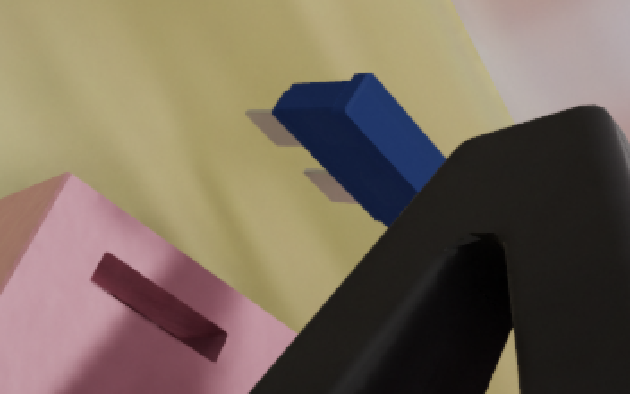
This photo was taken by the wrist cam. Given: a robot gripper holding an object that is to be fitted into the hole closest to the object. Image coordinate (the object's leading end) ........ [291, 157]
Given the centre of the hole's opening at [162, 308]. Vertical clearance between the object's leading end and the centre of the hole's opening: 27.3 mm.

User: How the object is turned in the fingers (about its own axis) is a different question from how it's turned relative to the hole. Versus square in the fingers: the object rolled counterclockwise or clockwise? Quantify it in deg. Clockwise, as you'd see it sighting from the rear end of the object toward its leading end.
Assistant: 0°

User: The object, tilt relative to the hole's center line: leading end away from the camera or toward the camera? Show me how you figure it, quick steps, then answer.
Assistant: Leading end at [291, 157]
10 mm back along its center line: [358, 159]
If it were straight, that would be at [357, 136]
The difference has a component of 3.2 px toward the camera
At about 8.08 px/mm, that's 3.2 / 8.08 = 0.4 mm
Its rear end leans asin(0.4 / 10) = 2° that way, so its leading end points away from the camera
Answer: away

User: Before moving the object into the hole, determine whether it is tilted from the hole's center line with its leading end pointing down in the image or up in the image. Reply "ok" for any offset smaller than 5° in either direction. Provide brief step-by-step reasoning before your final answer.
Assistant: Leading end at [291, 157]
10 mm back along its center line: [358, 159]
If it were straight, that would be at [357, 136]
The difference has a component of 22.8 px down in the image
At about 11.02 px/mm, that's 22.8 / 11.02 = 2.1 mm
Its rear end leans asin(2.1 / 10) = 12° that way, so its leading end points up in the image
Answer: up

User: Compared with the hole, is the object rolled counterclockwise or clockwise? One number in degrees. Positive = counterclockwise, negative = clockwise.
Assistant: -2

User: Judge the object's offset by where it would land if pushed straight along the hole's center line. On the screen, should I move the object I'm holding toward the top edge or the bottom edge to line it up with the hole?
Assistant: bottom

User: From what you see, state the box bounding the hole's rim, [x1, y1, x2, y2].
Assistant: [89, 250, 228, 364]

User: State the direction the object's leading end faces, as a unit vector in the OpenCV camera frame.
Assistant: [-0.66, -0.04, 0.75]

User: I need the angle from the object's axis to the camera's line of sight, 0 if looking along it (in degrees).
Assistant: 38°

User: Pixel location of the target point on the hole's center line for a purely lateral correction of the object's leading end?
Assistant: [308, 284]

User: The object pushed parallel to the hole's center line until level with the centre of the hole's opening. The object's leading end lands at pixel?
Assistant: [149, 202]
